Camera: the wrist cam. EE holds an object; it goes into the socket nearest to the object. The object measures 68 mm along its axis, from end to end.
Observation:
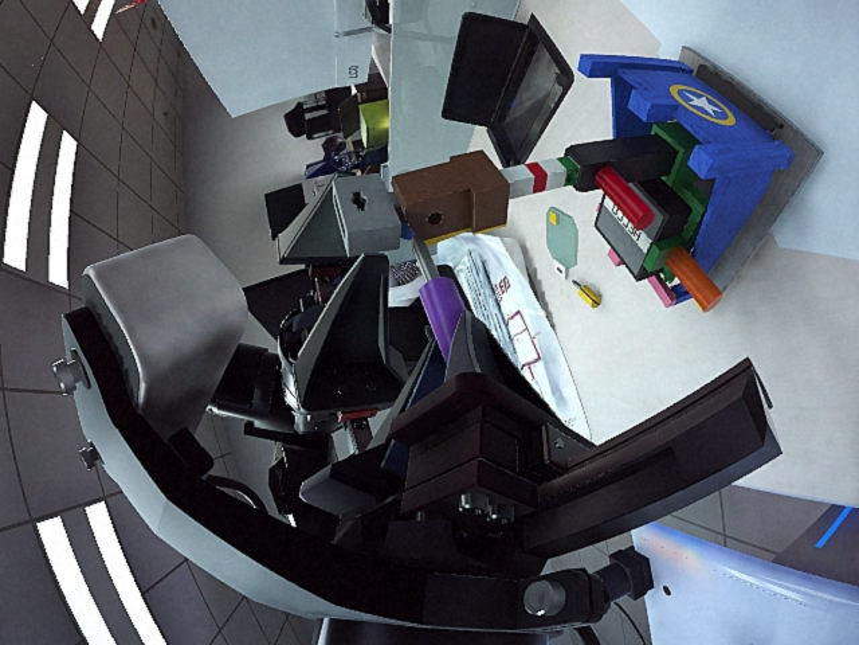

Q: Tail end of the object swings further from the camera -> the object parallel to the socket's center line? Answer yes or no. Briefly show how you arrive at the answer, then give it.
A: If it were straight, the object would be seen about 46° from end-on
It's seen about 51° from end-on
Its tail end leans 51 - 46 = 5° further from the camera, so its leading end points nearer to the camera
Answer: no

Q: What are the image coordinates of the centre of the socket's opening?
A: [435, 219]

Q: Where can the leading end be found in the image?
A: [415, 237]

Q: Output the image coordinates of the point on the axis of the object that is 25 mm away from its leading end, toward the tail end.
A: [432, 278]

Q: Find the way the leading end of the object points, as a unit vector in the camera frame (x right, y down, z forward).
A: [-0.32, -0.83, 0.46]

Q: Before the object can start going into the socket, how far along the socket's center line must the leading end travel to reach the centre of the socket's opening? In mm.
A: 4.3 mm

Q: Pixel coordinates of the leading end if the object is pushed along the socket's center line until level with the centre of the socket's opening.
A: [412, 231]
